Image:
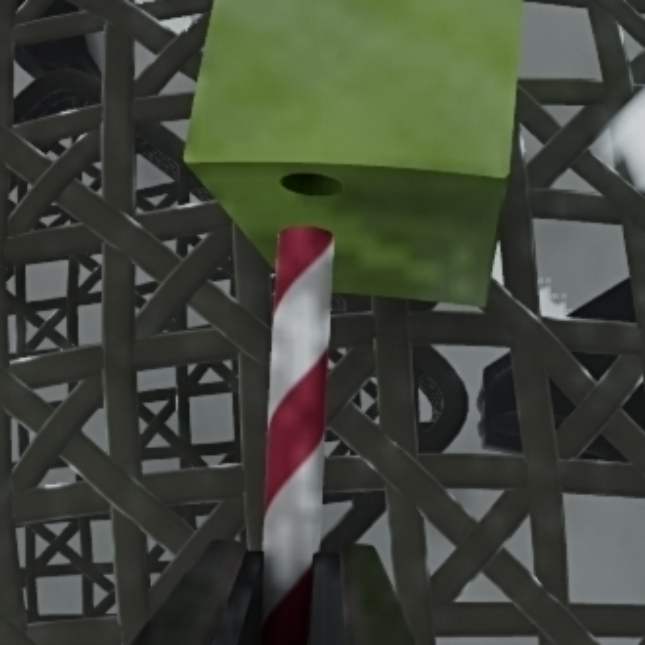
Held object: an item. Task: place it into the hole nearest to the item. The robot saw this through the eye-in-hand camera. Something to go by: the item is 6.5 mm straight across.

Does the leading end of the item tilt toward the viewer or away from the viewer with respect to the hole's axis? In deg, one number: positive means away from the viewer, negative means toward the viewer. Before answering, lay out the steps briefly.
If it were straight, the item would be seen about 72° from end-on
It's seen about 68° from end-on
Its back end leans 72 - 68 = 4° toward the viewer, so its leading end points away from the viewer
So: +4

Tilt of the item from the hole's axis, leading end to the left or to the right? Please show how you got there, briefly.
Leading end at (306, 236)
30 mm back along its center line: (294, 479)
If it were straight, that would be at (276, 479)
The difference has a component of 17.4 px to the right
At about 8.62 px/mm, that's 17.4 / 8.62 = 2.0 mm
Its back end leans asin(2.0 / 30) = 4° that way, so its leading end points to the left
So: Left

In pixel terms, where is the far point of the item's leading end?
(304, 245)

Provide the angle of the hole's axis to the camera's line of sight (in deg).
68°

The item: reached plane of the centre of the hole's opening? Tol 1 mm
No

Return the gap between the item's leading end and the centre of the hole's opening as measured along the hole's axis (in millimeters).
6.7 mm

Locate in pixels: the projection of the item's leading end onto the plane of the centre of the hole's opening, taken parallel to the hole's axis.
(312, 186)

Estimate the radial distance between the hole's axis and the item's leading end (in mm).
0.5 mm
